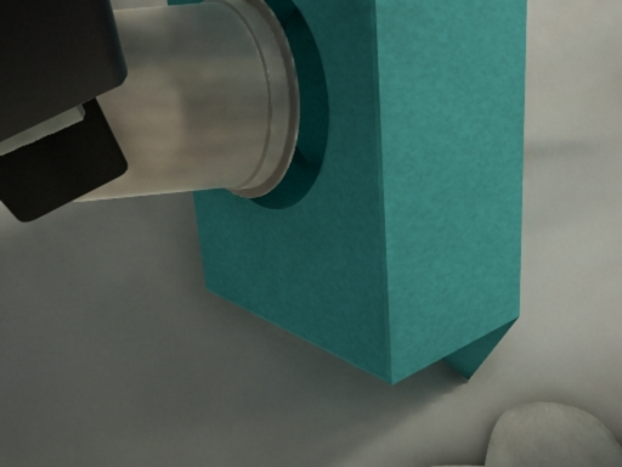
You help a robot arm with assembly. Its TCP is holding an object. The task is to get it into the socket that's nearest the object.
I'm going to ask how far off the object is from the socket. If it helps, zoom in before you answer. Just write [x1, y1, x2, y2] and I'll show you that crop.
[30, 0, 400, 370]
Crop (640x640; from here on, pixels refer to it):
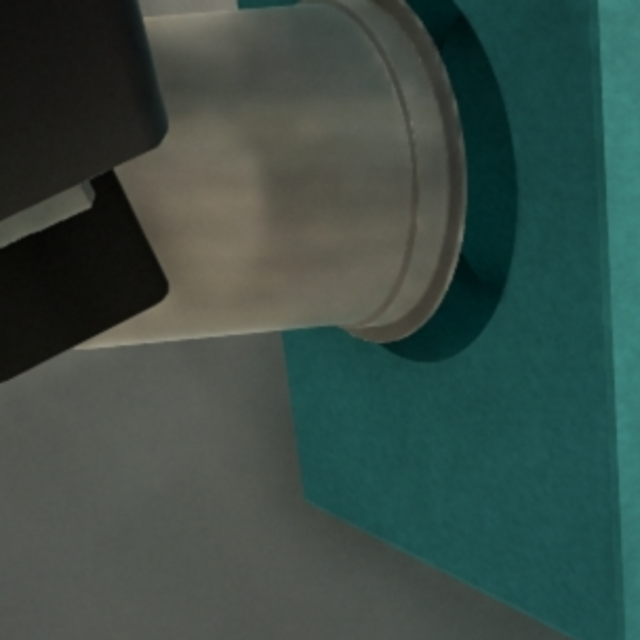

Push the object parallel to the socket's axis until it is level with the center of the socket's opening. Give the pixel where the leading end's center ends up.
(364, 165)

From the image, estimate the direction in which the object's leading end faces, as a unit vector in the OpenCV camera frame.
[0.78, -0.21, 0.59]

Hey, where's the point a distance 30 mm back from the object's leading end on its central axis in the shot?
(156, 184)

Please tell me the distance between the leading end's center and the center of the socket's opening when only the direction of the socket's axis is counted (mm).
1 mm

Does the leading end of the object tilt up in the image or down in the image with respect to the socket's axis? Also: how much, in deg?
Down, 2 degrees

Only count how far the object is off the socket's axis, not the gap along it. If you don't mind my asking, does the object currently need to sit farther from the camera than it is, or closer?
closer

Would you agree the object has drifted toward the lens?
No

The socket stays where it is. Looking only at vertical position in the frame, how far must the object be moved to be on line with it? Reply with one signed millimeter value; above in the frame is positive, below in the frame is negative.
-1 mm

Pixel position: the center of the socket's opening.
(391, 172)

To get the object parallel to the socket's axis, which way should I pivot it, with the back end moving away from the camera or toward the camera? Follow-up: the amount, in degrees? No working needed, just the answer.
Away, 1 degree

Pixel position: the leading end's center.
(358, 166)
